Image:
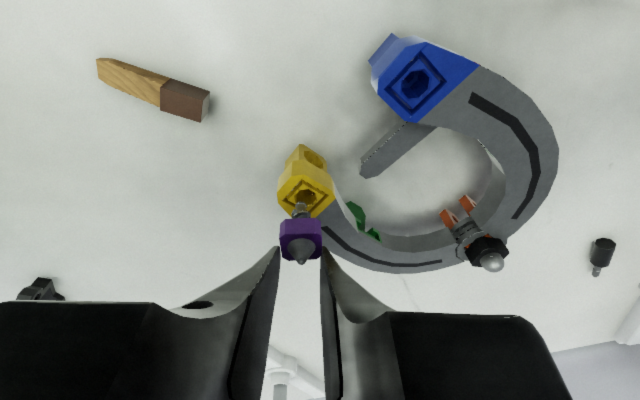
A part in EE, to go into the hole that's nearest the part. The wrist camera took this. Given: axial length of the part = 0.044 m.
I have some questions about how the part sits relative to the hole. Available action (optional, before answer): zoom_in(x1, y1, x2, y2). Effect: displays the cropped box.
zoom_in(250, 160, 350, 260)
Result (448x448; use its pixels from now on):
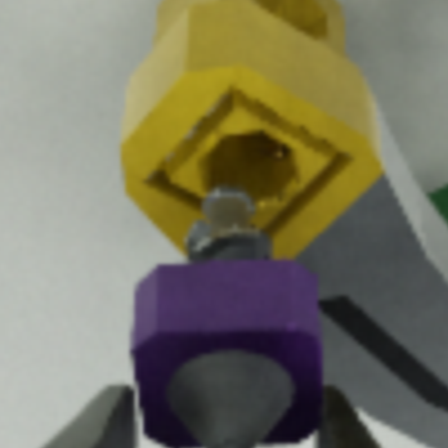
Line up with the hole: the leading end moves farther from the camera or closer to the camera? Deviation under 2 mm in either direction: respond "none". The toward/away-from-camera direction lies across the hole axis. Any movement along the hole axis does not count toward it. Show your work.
Leading end at [228, 195], hole at [249, 171]
Gap along the axis ≈ 1.5 mm
Pushed straight in, it lands at [229, 188]
Its miss has a component of 17.3 px farther from the camera
Scale that way ≈ 5.61 px/mm
Offset = 17.3 / 5.61 = 3.1 mm
Answer: Closer
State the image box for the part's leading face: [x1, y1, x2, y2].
[205, 177, 252, 212]
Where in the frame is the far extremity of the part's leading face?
[228, 212]
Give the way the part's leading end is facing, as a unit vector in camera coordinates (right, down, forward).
[-0.06, -0.65, 0.76]
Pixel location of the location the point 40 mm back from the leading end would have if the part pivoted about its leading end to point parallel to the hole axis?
[222, 435]
